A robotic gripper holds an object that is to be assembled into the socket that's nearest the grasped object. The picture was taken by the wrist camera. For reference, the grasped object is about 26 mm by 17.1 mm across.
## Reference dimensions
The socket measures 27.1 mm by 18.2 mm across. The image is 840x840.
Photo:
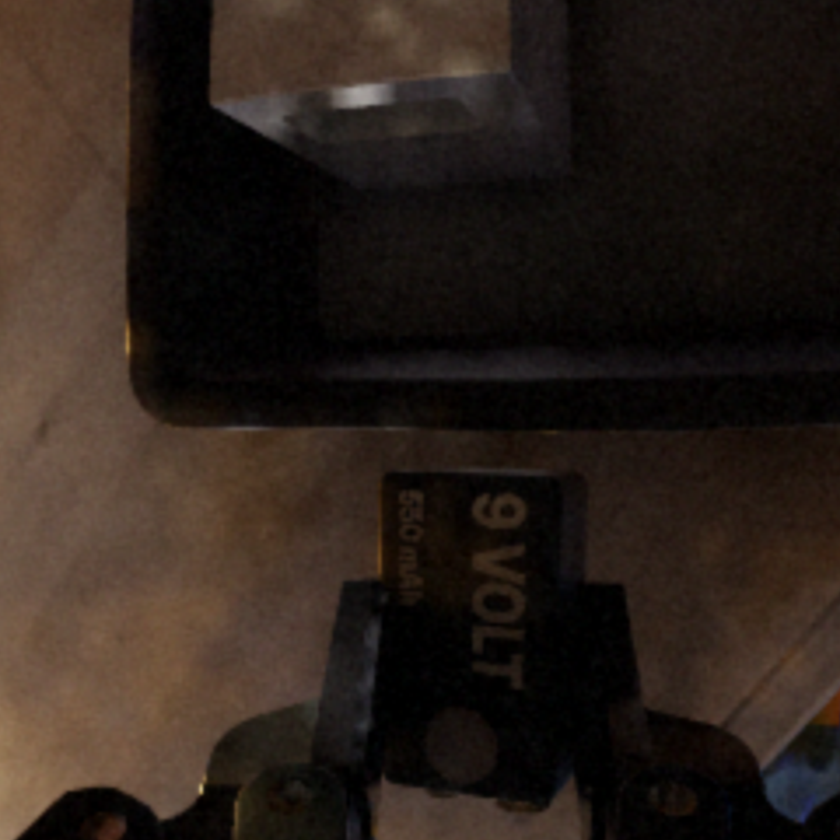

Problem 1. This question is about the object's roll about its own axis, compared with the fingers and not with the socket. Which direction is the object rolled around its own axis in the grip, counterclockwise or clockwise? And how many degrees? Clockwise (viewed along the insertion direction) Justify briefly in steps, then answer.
Across its leading end, its midline runs from [400, 468] to [575, 473]
Square in the fingers, that would run from [391, 469] to [578, 471]
So it's rolled about 21° counterclockwise
Answer: counterclockwise, 21 degrees
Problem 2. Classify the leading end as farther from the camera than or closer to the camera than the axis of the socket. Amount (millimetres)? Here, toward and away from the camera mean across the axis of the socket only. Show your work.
Leading end at [485, 470], socket at [383, 121]
Gap along the axis ≈ 52.5 mm
Pushed straight in, it lands at [480, 99]
Its miss has a component of 21.3 px closer to the camera
Scale that way ≈ 1.91 px/mm
Offset = 21.3 / 1.91 = 11.2 mm
Answer: closer, 11.2 mm
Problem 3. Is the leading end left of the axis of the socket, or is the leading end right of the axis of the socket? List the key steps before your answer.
Leading end at [485, 470], socket at [383, 121]
Gap along the axis ≈ 52.5 mm
Pushed straight in, it lands at [480, 99]
Its miss has a component of 96.9 px right
Scale that way ≈ 6.92 px/mm
Offset = 96.9 / 6.92 = 14.0 mm
Answer: right
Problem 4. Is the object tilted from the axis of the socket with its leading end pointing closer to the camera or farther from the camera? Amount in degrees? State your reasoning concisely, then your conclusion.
If it were straight, the object would be seen about 94° from end-on
It's seen about 93° from end-on
Its tail end leans 94 - 93 = 1° closer to the camera, so its leading end points farther from the camera
Answer: farther, 1 degree
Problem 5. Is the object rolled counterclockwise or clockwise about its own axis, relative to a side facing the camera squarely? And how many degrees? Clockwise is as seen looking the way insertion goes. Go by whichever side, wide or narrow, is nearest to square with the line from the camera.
counterclockwise, 21 degrees
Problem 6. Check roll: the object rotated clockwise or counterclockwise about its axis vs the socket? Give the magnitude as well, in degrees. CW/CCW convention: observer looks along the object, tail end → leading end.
counterclockwise, 9 degrees
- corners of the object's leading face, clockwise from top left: [373, 471], [424, 465], [591, 470], [556, 476]
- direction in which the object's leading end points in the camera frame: [0.01, -0.99, -0.15]
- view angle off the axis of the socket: 74 degrees
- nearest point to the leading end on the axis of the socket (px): [387, 466]
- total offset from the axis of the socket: 17.9 mm
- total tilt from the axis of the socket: 1 degree
